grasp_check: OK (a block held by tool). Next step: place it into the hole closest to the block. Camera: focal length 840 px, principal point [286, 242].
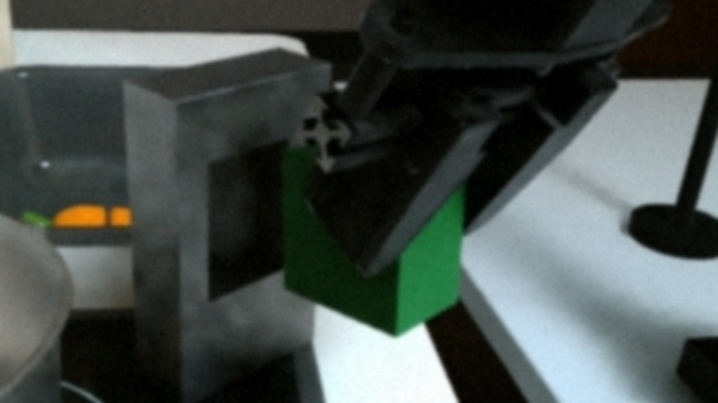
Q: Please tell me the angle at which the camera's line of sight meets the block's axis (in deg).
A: 51

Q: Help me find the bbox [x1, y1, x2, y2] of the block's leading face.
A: [281, 129, 349, 289]

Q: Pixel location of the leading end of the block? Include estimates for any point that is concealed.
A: [316, 209]

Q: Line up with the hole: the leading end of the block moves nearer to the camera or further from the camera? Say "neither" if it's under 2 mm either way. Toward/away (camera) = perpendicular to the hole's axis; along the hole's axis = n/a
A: neither

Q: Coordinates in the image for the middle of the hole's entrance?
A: [248, 220]

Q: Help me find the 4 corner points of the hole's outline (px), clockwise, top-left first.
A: [207, 162], [288, 138], [283, 269], [208, 302]

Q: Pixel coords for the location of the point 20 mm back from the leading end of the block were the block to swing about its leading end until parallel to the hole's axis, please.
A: [373, 235]

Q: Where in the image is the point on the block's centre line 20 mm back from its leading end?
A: [374, 228]

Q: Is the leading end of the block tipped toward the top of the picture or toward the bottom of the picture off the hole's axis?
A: down

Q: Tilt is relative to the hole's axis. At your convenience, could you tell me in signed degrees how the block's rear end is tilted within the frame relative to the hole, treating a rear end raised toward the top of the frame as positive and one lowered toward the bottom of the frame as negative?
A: +5°

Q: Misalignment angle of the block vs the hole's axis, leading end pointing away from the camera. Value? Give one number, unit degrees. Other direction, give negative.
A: +2

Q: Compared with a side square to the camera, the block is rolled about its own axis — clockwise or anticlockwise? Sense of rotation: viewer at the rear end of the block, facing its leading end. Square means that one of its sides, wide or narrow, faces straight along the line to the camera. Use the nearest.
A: anticlockwise

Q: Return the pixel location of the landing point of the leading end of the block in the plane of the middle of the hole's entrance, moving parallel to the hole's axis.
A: [266, 186]

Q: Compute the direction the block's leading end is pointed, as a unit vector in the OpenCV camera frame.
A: [-0.71, -0.27, 0.65]

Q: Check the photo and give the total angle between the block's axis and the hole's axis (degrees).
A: 5
